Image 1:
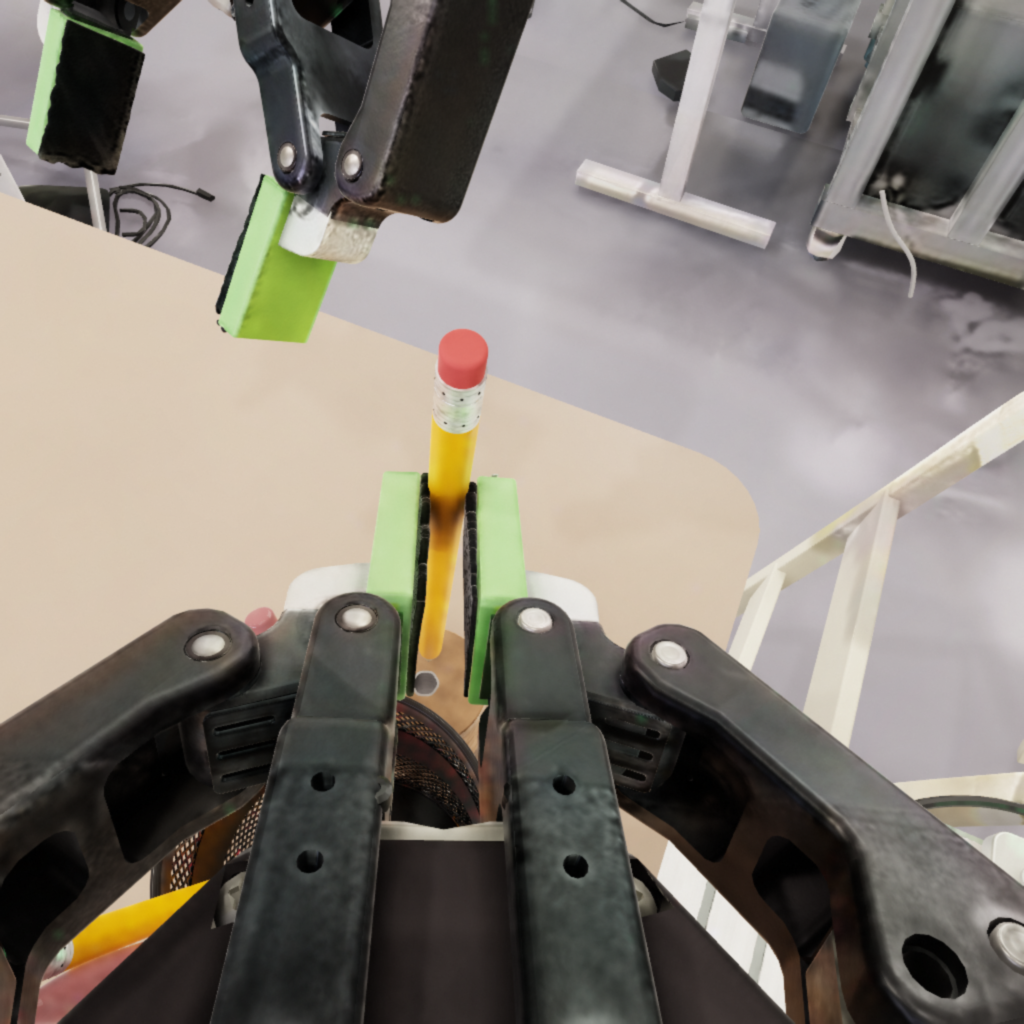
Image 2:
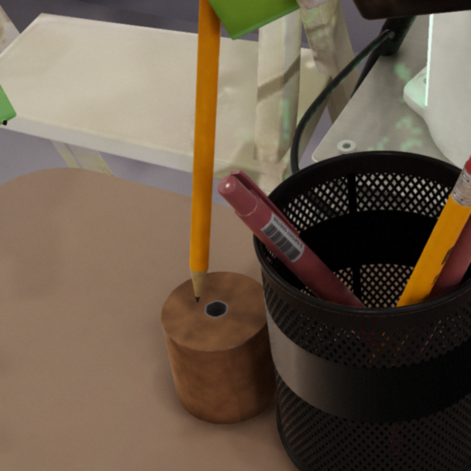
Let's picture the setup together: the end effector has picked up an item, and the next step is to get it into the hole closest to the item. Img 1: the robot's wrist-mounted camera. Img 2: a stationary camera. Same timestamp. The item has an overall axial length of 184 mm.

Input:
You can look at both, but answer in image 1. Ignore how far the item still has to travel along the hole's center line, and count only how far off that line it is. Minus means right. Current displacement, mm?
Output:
-1.7 mm
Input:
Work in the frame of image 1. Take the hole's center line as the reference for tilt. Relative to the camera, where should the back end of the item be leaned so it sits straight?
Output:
Away from the camera
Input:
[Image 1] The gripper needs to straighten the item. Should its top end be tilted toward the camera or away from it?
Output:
away
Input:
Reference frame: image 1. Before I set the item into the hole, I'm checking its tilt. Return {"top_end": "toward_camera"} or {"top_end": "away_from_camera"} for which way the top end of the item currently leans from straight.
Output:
{"top_end": "toward_camera"}
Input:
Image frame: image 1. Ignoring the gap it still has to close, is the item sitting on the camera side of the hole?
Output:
No
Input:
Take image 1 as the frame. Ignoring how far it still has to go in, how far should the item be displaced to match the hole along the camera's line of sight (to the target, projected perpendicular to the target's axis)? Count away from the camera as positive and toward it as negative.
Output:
-6.9 mm
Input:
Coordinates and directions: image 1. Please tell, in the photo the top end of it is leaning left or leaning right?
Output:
right
